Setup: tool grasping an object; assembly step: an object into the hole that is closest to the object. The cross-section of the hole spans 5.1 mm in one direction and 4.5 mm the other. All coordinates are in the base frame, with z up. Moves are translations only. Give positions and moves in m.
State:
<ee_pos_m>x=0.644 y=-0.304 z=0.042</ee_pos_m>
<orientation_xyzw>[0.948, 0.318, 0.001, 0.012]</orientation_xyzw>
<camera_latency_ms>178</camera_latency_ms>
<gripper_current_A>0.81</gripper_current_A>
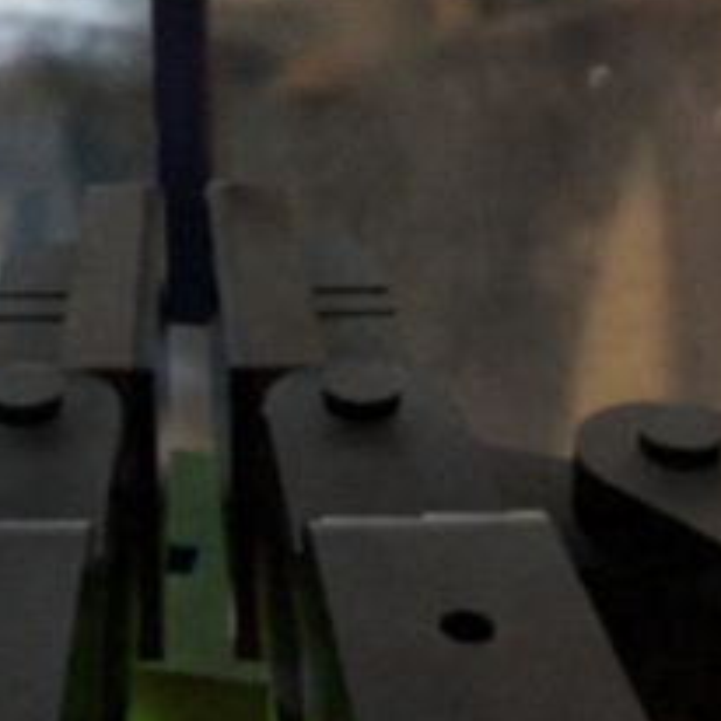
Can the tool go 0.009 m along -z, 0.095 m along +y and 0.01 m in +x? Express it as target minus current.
x=0.010 y=0.095 z=-0.009
